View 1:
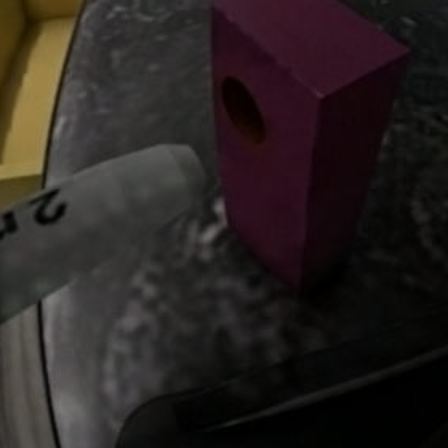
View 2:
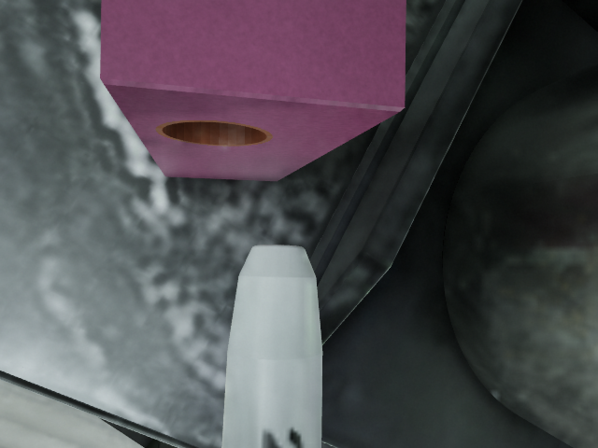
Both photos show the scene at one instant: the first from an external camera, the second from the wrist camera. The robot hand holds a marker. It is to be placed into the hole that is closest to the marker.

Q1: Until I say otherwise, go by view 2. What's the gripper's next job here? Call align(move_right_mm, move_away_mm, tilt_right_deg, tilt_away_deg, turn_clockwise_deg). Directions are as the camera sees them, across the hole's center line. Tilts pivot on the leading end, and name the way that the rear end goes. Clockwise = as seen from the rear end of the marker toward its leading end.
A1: align(-13.3, 4.7, 1, 6, 0)
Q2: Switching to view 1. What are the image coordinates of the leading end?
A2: x=195, y=165
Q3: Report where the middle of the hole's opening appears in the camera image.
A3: x=242, y=111
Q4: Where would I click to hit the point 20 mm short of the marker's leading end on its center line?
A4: x=122, y=202
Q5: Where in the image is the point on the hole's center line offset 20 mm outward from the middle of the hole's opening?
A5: x=183, y=144
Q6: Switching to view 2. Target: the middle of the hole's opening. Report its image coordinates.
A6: x=215, y=134
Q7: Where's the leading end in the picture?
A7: x=278, y=245
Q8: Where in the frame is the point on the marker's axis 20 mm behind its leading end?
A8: x=276, y=346
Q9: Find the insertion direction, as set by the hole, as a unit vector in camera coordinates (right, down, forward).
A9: [0.01, -1.00, 0.01]
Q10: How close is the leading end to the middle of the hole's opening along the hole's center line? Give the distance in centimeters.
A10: 2.33 cm
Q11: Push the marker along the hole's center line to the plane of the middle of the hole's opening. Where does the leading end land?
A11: x=279, y=132
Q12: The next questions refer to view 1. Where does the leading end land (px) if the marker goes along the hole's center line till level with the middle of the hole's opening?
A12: x=269, y=122
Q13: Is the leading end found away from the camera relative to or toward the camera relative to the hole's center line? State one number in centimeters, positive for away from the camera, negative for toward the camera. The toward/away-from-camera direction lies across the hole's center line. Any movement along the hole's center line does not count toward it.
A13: -1.27
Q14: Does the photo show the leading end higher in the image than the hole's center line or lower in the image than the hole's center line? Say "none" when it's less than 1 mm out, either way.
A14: Lower
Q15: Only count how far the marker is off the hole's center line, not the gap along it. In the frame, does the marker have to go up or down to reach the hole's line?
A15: It has to go up in the frame.
